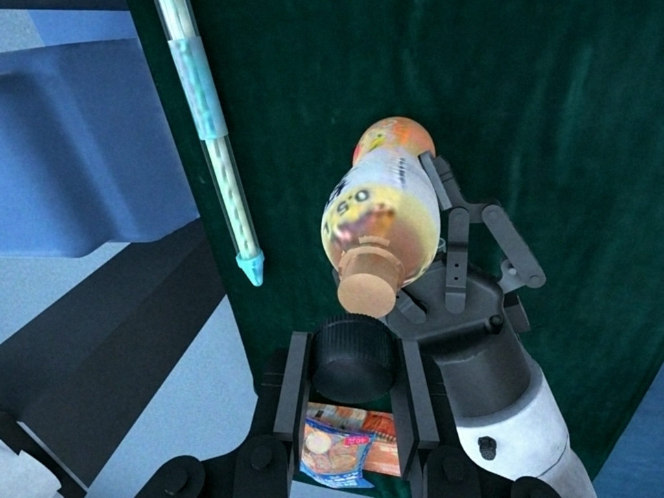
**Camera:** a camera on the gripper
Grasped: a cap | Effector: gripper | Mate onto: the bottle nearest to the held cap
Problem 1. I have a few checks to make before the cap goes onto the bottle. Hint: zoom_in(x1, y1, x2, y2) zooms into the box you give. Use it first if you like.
zoom_in(260, 200, 440, 380)
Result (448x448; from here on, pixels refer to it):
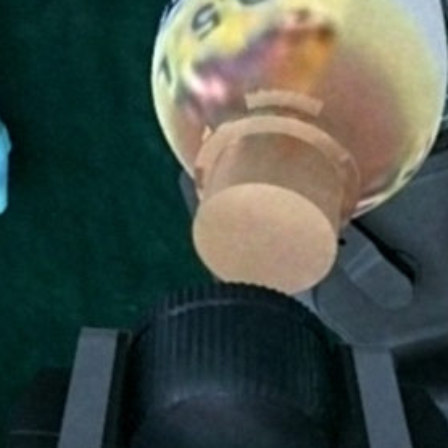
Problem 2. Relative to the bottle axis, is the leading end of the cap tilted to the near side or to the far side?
near side
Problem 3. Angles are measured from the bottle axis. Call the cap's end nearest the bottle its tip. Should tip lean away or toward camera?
away
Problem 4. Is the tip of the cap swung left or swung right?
It's swung left.
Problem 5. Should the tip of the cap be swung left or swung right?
It should be swung right.
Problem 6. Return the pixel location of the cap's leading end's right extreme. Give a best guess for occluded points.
(328, 359)
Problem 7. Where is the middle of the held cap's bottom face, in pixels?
(228, 350)
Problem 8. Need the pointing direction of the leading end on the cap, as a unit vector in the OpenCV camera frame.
[0.04, -0.60, 0.80]
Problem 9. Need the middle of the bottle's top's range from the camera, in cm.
15.1 cm
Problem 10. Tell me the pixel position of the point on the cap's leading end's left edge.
(128, 340)
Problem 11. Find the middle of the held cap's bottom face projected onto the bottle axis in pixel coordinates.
(241, 349)
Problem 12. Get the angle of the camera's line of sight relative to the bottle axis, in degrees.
42
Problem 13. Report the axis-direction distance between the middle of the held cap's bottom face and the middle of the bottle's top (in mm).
24.3
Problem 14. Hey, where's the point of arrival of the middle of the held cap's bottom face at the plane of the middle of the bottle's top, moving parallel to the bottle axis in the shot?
(252, 243)
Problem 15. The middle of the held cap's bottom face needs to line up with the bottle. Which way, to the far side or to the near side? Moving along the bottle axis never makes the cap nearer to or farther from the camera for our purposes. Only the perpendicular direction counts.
near side
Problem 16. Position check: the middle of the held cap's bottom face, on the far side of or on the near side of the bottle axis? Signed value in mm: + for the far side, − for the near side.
+0.9
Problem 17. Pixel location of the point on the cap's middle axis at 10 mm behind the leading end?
(229, 408)
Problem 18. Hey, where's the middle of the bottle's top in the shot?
(263, 242)
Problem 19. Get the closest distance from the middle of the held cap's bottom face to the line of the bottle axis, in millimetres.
2.0
